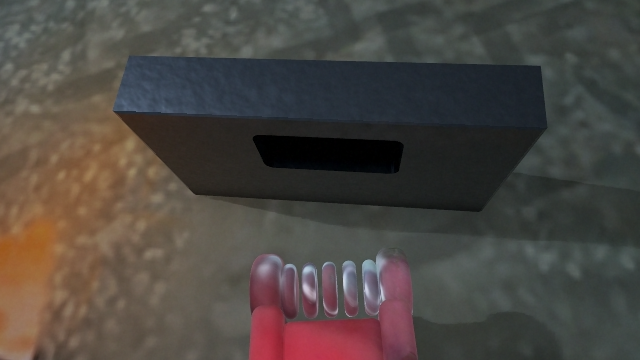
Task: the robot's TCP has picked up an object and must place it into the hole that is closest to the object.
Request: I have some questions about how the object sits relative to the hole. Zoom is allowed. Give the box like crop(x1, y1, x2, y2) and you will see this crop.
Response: crop(220, 20, 560, 360)
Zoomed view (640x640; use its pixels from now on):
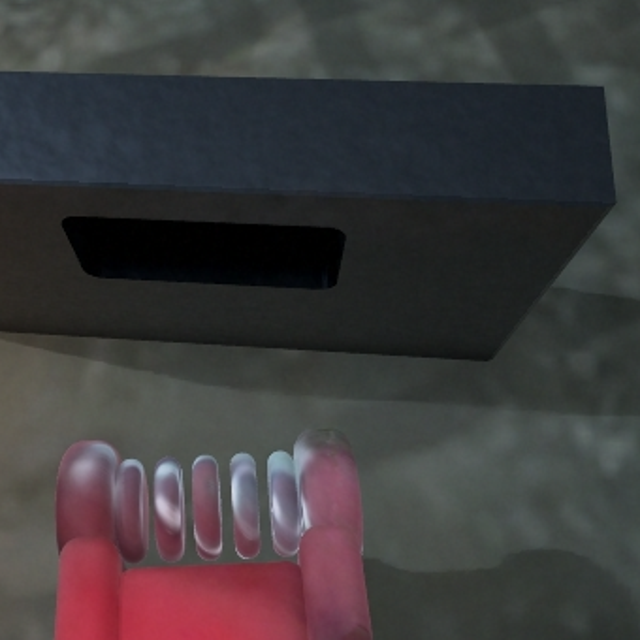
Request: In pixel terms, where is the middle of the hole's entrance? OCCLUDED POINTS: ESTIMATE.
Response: (204, 255)
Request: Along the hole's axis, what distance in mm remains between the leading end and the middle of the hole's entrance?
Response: 31.0 mm
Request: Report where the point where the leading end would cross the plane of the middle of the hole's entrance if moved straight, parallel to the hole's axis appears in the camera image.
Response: (222, 257)
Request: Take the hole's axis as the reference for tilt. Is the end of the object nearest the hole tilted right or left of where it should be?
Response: left
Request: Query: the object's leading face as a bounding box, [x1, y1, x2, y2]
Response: [73, 419, 341, 460]
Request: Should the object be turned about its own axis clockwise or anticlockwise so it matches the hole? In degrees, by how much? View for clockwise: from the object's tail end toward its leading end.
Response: 0.0 degrees
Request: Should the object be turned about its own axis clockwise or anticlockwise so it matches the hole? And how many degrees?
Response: 0.0 degrees
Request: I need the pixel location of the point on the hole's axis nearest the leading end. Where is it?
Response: (187, 438)
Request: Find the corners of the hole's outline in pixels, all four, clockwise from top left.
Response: (56, 215), (348, 228), (335, 290), (86, 277)
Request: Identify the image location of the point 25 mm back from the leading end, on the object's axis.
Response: (212, 609)
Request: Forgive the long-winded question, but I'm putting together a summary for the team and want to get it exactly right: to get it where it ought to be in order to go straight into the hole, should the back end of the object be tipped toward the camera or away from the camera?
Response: Away
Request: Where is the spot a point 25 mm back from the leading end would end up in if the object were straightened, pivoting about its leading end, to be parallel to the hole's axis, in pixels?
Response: (191, 614)
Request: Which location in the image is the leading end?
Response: (206, 440)
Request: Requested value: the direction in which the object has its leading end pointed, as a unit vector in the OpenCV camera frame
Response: [-0.02, -0.83, 0.56]
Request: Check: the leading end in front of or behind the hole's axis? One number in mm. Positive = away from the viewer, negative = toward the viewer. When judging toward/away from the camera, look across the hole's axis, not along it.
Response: 0.3
